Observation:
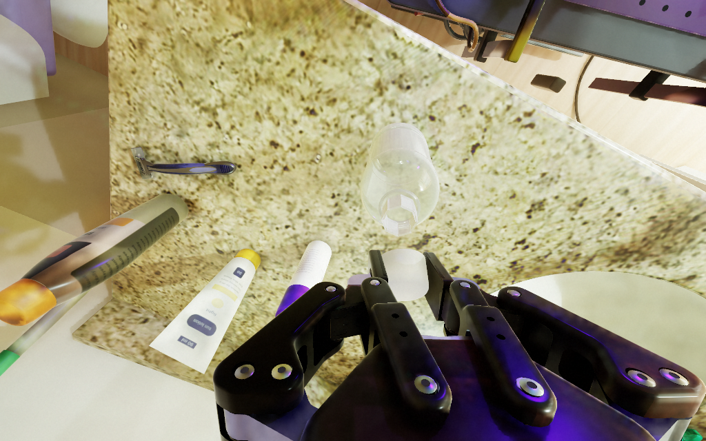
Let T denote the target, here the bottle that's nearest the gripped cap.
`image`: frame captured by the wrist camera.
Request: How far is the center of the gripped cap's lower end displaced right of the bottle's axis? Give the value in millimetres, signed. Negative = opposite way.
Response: 0
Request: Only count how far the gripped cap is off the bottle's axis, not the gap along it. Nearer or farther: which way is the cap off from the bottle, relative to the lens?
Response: Farther
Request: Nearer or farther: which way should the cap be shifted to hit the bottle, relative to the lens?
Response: Nearer
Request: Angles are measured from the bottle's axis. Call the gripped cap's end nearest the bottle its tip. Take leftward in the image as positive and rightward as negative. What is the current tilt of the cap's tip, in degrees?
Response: 2.8°
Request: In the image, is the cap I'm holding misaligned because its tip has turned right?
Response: No
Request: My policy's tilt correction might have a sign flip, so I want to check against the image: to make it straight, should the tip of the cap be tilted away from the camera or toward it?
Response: The tip should be tilted away from the camera.
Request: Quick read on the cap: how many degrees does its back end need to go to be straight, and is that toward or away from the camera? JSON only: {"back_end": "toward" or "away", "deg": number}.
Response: {"back_end": "toward", "deg": 21.7}
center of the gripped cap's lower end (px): x=401, y=261
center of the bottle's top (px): x=399, y=221
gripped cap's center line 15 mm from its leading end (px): x=403, y=285
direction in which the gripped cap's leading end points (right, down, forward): [0.03, -0.78, 0.62]
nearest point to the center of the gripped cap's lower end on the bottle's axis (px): x=400, y=240
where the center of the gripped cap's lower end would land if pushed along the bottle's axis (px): x=400, y=241
